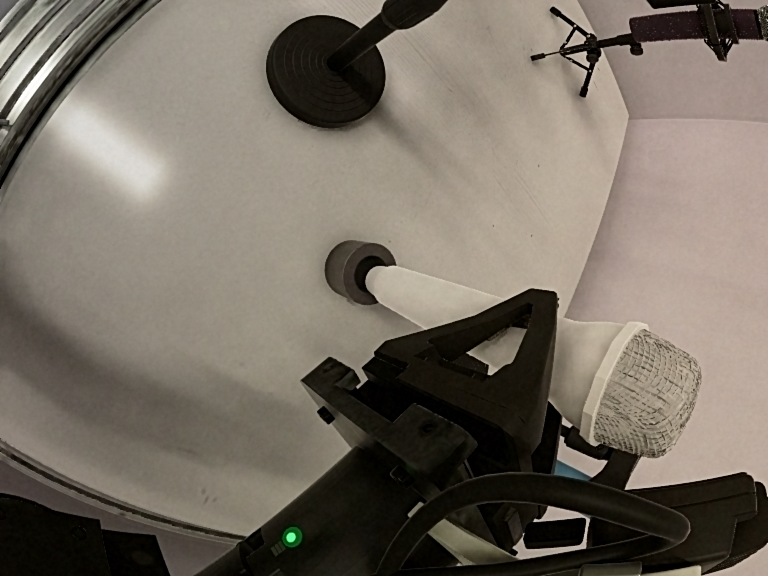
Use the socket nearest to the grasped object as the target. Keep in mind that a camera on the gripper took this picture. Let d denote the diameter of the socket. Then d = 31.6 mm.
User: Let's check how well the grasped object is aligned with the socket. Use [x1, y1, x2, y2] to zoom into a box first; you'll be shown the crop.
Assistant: [300, 190, 480, 370]
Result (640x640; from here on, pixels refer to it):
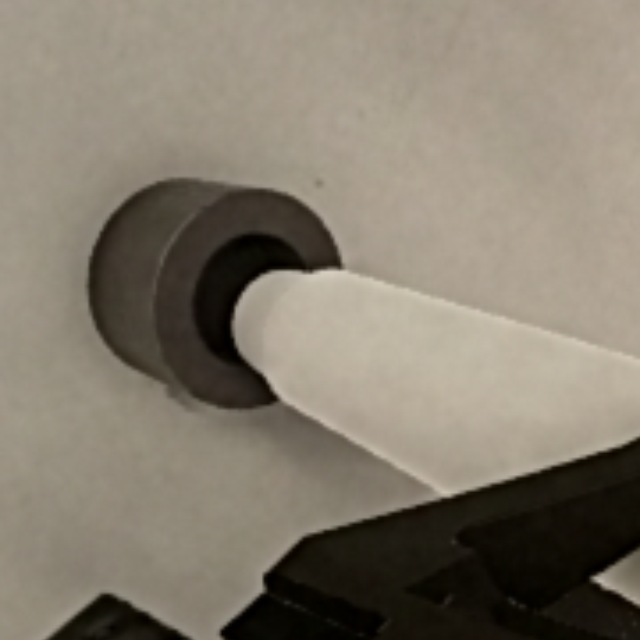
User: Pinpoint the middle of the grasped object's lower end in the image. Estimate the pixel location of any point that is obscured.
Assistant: (277, 320)
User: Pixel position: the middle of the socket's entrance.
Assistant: (253, 300)
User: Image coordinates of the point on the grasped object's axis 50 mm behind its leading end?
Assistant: (393, 370)
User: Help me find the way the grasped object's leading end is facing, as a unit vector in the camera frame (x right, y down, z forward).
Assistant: [-0.47, -0.21, 0.86]
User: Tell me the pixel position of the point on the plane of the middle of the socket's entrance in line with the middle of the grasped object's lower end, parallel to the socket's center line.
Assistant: (269, 318)
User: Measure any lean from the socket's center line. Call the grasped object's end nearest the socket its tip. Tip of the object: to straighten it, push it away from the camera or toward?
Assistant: Toward
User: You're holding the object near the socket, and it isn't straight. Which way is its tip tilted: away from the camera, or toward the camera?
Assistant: away
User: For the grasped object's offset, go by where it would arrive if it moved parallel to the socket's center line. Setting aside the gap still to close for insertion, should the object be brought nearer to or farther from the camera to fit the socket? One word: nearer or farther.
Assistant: nearer
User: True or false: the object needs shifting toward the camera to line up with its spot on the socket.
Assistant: True
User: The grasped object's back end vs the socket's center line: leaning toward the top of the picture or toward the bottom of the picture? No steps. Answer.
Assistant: Down
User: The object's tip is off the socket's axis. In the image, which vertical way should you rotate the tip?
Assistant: Down
